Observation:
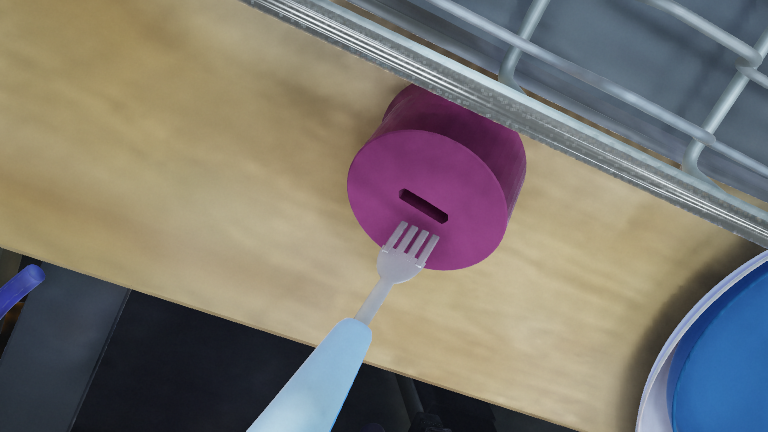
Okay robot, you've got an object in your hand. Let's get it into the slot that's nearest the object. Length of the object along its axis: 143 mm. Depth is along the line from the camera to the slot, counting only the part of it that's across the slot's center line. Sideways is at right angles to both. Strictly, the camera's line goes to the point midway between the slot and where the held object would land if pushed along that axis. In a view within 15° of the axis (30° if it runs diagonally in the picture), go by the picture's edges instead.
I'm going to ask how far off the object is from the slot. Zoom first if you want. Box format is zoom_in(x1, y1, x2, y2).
zoom_in(290, 160, 520, 390)
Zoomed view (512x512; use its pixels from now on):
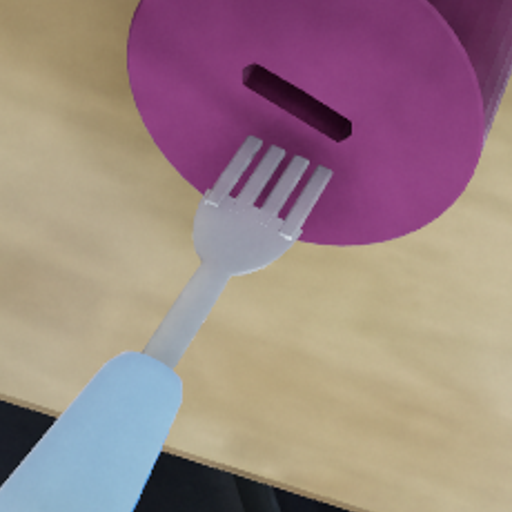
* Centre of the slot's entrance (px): (296, 102)
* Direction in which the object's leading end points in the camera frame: [0.43, -0.60, 0.67]
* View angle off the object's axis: 47°
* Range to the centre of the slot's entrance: 24.8 cm
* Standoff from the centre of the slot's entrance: 2.4 mm
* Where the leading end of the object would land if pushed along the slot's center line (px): (294, 146)
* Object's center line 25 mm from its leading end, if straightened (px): (244, 237)
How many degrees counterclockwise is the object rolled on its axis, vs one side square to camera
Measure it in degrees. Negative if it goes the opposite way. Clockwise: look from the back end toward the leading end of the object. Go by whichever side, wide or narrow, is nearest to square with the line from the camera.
13
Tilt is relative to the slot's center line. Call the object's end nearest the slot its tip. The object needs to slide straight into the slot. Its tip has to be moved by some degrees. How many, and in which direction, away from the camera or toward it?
5 degrees, away from the camera.
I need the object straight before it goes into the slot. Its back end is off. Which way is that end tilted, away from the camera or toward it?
Away from the camera.
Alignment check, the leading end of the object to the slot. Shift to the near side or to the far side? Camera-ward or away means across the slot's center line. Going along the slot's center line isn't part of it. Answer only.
Near side
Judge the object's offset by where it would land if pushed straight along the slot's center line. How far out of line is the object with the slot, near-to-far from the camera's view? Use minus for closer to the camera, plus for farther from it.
+9.6 mm
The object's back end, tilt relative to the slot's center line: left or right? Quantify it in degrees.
2° left
